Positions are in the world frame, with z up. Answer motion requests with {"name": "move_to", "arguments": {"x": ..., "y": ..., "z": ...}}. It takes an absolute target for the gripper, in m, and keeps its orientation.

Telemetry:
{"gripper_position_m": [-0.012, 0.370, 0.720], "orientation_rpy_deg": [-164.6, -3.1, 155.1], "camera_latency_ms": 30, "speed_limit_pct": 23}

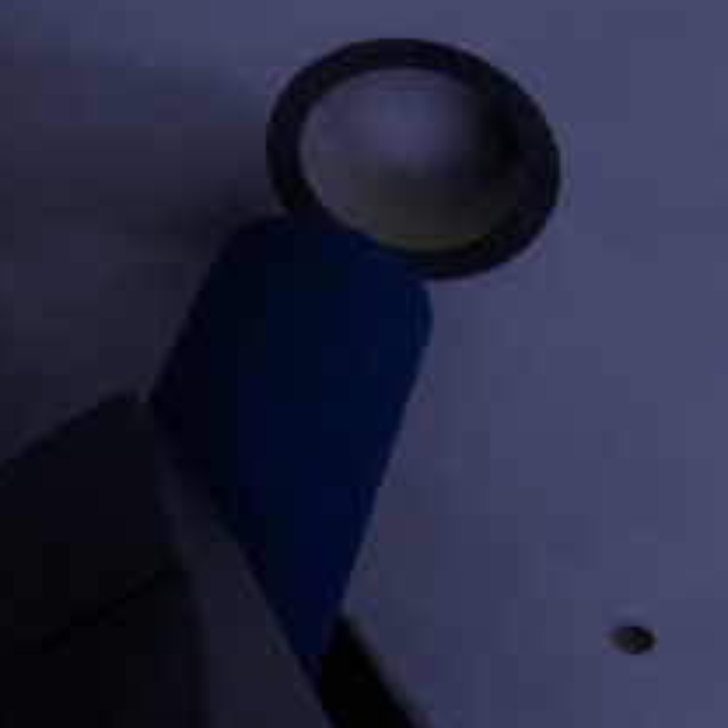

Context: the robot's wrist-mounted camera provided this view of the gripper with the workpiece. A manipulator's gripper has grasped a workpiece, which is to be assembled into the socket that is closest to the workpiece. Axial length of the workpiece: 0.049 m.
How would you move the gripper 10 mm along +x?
{"name": "move_to", "arguments": {"x": -0.002, "y": 0.370, "z": 0.720}}

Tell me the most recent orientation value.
[-164.6, -3.1, 155.1]

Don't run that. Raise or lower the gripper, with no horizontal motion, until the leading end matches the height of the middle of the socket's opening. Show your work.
Now at [-0.012, 0.370, 0.720]
Move by [0.000, 0.000, -0.012]
x: -0.012 + 0.000 = -0.012
y: 0.370 + 0.000 = 0.370
z: 0.720 - 0.012 = 0.708
Final answer: {"name": "move_to", "arguments": {"x": -0.012, "y": 0.370, "z": 0.708}}
